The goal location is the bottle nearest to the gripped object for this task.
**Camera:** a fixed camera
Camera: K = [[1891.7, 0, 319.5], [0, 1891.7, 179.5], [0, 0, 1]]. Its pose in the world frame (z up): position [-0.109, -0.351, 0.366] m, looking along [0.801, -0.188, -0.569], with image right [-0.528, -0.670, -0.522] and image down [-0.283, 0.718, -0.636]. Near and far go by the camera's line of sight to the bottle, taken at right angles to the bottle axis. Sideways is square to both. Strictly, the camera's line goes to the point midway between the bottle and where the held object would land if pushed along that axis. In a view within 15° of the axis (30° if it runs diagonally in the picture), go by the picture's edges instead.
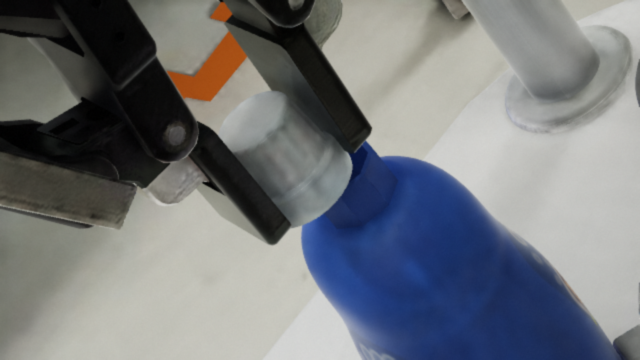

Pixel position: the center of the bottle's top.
(337,167)
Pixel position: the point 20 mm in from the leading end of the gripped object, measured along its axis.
(259,131)
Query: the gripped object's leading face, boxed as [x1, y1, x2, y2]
[261, 147, 353, 230]
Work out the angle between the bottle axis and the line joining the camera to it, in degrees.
55.3 degrees
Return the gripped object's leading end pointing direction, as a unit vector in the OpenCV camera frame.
[0.52, 0.64, 0.57]
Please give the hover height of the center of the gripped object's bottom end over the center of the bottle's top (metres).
0.005 m
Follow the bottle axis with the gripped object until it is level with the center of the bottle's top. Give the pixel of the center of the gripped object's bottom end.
(318,202)
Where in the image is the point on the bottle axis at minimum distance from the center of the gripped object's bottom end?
(326,153)
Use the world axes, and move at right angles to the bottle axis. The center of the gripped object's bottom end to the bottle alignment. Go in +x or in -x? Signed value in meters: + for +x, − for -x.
+0.004
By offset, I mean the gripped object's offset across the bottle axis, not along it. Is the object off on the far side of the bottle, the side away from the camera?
No
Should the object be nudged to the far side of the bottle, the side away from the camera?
Yes
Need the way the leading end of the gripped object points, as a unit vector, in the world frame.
[0.00, 0.00, -1.00]
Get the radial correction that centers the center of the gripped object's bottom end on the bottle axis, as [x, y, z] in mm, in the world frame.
[4.0, -9.7, 0.0]
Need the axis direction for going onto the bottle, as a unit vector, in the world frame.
[0.00, 0.00, -1.00]
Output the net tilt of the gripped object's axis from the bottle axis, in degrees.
0.2 degrees
